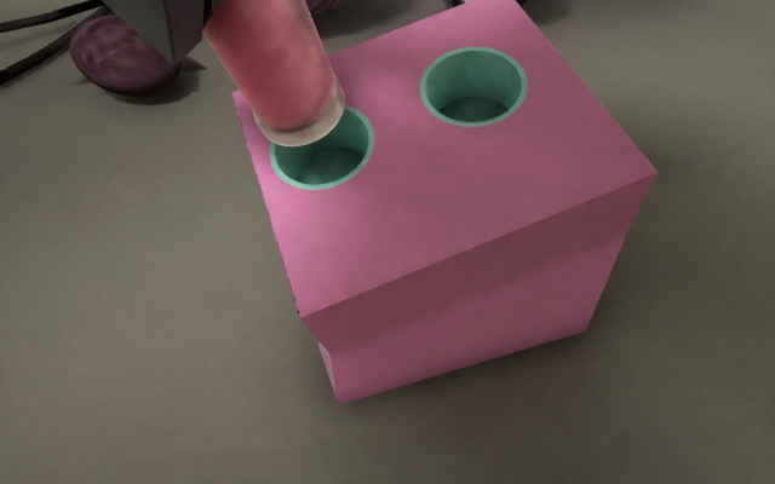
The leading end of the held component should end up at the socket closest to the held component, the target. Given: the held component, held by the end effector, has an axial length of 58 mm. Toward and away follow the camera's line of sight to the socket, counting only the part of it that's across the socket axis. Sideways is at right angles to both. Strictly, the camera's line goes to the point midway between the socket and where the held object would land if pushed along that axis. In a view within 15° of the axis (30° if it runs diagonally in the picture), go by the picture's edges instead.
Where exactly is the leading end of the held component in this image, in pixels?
[302, 110]

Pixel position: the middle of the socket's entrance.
[321, 144]

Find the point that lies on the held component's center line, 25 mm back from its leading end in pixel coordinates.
[256, 21]

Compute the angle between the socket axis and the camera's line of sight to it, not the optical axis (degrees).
42.3°

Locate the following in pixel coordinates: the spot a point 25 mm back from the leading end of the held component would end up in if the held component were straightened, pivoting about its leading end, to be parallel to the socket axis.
[263, 18]

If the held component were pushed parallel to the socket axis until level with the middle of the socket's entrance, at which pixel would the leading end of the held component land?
[309, 128]

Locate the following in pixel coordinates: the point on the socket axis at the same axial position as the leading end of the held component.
[314, 126]

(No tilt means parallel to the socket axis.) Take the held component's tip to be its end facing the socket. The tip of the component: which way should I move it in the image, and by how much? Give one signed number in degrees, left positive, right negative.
3.6°

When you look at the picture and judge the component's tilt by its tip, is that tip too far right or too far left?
The tip is too far right.

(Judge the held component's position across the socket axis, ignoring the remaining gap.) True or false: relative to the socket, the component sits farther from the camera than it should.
True

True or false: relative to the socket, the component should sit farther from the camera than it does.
False

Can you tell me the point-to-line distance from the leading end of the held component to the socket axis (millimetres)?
6.2 mm
